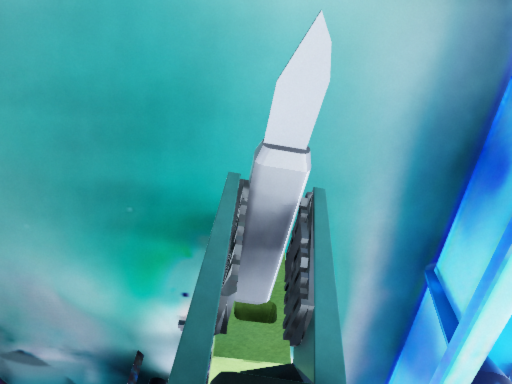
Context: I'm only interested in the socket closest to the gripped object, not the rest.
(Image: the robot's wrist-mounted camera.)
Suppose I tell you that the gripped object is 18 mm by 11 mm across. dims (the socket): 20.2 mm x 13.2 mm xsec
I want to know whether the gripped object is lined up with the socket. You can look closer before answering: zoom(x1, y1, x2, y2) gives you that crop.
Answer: zoom(60, 84, 360, 384)
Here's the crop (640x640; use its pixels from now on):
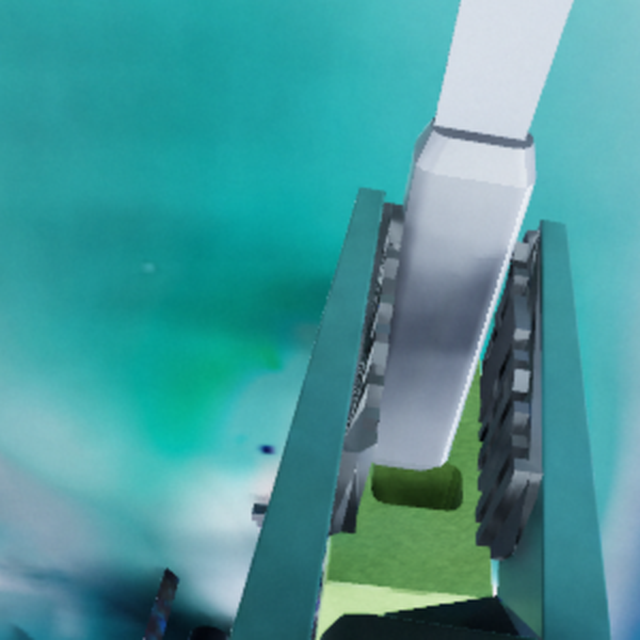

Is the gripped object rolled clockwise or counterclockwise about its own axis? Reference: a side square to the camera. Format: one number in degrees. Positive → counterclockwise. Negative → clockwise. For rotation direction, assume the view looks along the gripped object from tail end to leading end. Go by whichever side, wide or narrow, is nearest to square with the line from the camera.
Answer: 9

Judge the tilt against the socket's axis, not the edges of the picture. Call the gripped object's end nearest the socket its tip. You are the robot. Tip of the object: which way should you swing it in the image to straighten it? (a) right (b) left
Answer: a

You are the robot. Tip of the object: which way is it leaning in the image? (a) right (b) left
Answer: b

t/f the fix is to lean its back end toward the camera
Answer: false

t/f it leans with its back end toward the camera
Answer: true

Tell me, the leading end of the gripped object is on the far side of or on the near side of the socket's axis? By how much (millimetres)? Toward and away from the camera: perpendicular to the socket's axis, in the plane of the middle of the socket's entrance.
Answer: near side, 11.3 mm

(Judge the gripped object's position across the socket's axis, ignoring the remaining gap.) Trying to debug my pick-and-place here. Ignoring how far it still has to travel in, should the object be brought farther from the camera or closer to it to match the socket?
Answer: Farther

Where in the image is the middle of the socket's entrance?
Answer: (417, 483)

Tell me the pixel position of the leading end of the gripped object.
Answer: (399, 450)

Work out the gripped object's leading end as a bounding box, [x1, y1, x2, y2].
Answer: [360, 428, 438, 473]

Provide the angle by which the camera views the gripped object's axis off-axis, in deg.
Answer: 37 degrees

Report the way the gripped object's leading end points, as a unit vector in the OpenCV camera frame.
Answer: [-0.17, 0.75, 0.63]

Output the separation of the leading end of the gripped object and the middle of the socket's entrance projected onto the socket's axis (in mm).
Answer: 21.5 mm

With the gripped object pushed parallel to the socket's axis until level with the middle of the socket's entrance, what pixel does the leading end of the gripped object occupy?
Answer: (385, 519)

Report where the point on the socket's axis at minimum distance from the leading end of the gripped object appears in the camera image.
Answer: (433, 415)

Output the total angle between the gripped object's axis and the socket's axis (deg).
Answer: 6 degrees
